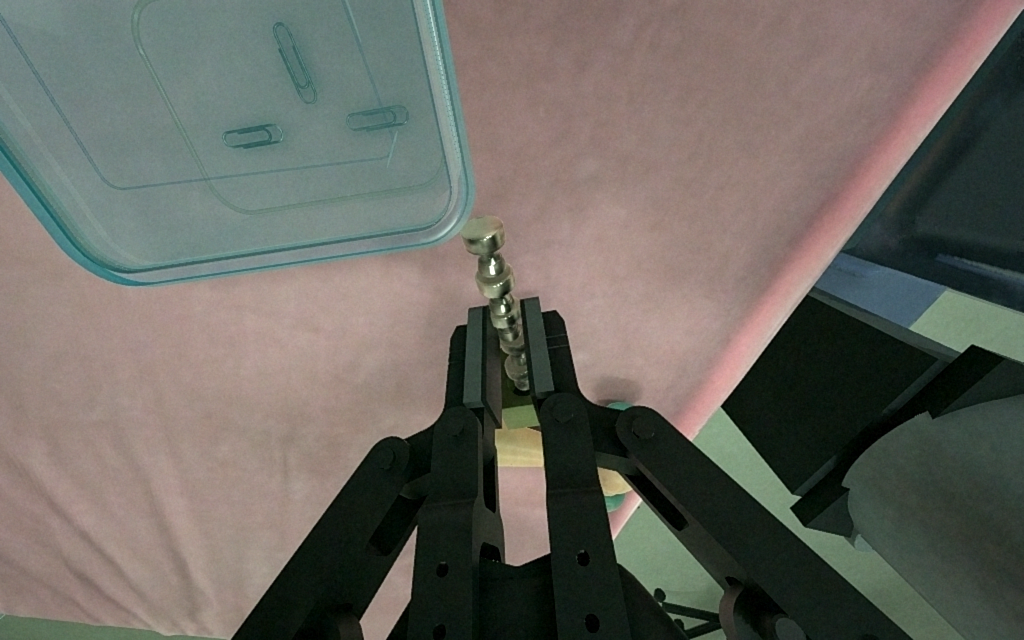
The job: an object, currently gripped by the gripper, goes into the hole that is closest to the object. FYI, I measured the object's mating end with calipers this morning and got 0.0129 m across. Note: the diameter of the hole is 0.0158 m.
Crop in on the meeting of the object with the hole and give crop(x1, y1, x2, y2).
crop(470, 310, 610, 450)
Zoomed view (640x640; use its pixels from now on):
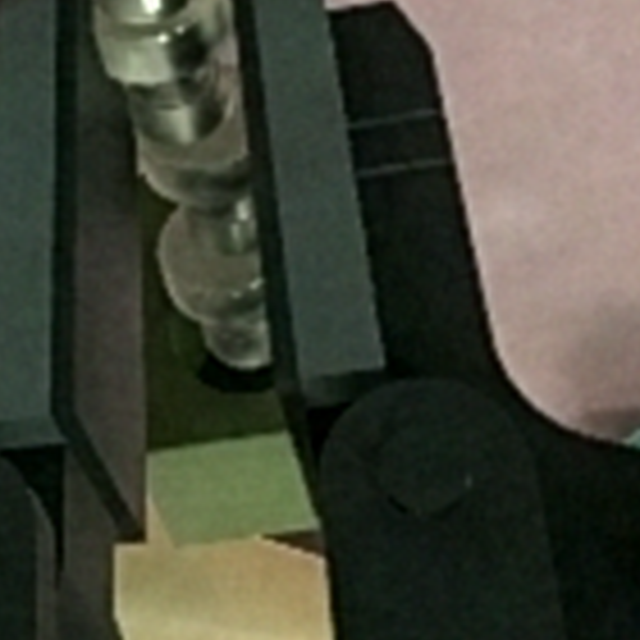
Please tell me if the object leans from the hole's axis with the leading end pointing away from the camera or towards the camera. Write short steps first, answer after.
If it were straight, the object would be seen about 21° from end-on
It's seen about 34° from end-on
Its rear end leans 34 - 21 = 13° away from the camera, so its leading end points towards the camera
So: Towards
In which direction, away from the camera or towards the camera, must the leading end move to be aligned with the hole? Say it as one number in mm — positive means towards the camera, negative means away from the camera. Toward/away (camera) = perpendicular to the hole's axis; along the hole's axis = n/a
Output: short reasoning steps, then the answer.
Leading end at (253, 334), hole at (244, 321)
Gap along the axis ≈ 5.2 mm
Pushed straight in, it lands at (257, 352)
Its miss has a component of 33.1 px towards the camera
Scale that way ≈ 9.17 px/mm
Offset = 33.1 / 9.17 = 3.6 mm
So: -3.6
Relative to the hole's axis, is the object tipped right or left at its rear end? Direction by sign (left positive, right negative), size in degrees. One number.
2
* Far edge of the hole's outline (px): (229, 253)
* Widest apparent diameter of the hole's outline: 151 px
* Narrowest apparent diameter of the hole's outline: 142 px
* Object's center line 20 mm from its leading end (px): (218, 213)
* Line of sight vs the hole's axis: 21 degrees
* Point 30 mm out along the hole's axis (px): (216, 199)
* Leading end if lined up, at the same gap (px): (240, 302)
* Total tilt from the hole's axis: 14 degrees
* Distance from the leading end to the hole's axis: 3.7 mm
